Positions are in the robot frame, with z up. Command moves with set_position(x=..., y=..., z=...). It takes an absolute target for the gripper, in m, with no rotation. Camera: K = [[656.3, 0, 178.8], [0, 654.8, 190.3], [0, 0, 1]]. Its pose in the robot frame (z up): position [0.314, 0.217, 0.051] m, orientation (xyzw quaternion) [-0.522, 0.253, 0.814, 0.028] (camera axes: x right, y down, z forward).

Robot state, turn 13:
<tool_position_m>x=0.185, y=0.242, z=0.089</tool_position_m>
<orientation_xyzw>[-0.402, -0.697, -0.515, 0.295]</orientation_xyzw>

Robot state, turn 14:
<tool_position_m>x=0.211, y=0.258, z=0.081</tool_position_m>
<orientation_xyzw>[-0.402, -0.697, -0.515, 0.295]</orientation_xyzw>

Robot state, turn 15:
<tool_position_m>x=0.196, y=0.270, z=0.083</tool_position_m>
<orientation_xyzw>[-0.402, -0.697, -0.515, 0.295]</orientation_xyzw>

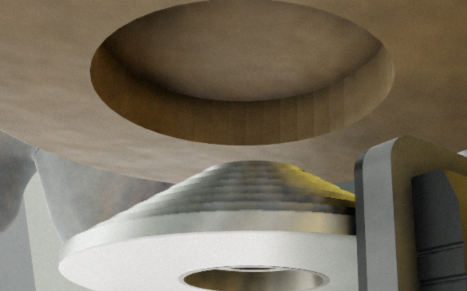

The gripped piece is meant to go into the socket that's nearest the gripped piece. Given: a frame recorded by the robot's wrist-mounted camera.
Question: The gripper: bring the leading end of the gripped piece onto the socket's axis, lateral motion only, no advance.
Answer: set_position(x=0.200, y=0.271, z=0.085)
